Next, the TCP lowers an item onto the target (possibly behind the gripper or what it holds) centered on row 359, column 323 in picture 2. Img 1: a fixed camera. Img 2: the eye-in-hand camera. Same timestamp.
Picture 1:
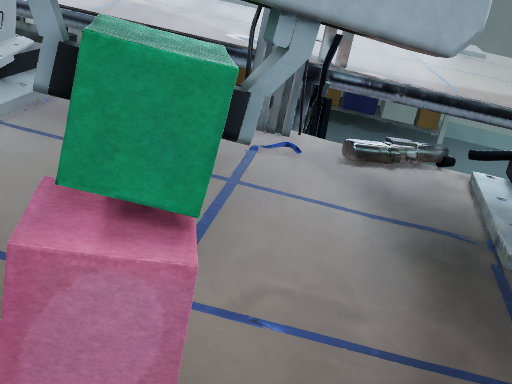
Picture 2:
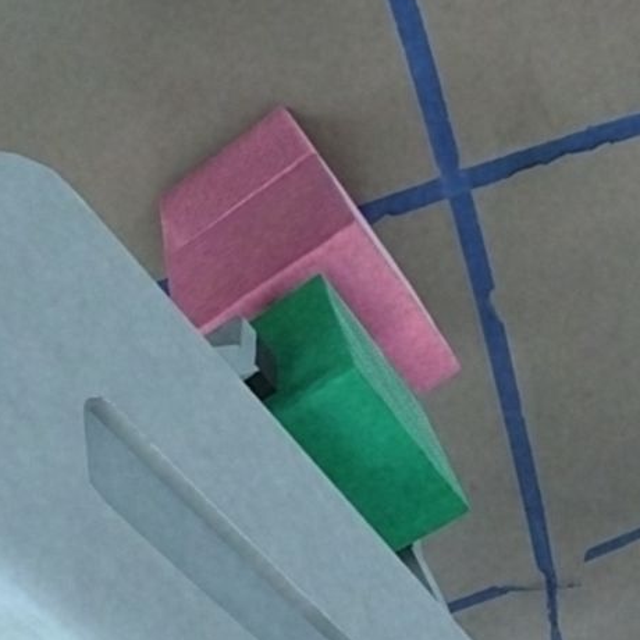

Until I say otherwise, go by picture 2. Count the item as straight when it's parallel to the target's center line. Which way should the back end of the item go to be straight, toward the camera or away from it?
Away from the camera, by 6°.
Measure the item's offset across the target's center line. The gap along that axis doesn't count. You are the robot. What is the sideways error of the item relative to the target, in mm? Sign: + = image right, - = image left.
-11 mm
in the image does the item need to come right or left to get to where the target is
right
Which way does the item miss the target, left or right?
left
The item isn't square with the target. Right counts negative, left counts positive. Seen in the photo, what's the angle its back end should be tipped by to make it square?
-3°
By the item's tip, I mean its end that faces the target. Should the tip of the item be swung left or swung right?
It should be swung left.
